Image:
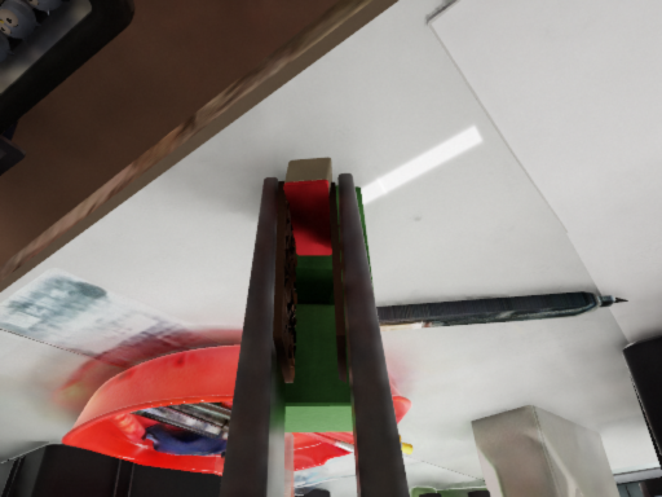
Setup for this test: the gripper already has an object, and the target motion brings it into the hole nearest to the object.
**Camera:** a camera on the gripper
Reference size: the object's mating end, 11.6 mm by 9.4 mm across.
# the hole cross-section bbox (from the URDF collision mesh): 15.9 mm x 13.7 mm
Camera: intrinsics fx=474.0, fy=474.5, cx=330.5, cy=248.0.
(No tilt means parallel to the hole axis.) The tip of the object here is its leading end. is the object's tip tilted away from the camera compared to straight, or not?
yes
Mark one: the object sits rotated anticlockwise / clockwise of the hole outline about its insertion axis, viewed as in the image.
clockwise
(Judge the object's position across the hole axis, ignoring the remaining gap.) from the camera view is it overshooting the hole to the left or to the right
to the left
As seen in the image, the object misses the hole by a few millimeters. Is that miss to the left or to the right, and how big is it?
To the left, 2.9 mm
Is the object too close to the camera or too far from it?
Too far
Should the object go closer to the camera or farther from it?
Closer
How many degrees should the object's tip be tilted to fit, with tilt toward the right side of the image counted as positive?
-11°
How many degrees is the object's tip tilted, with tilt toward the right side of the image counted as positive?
11°
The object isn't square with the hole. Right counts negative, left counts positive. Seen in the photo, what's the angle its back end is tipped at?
11°
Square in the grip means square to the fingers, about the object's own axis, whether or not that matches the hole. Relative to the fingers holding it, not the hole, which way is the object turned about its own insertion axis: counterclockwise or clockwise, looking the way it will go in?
Clockwise
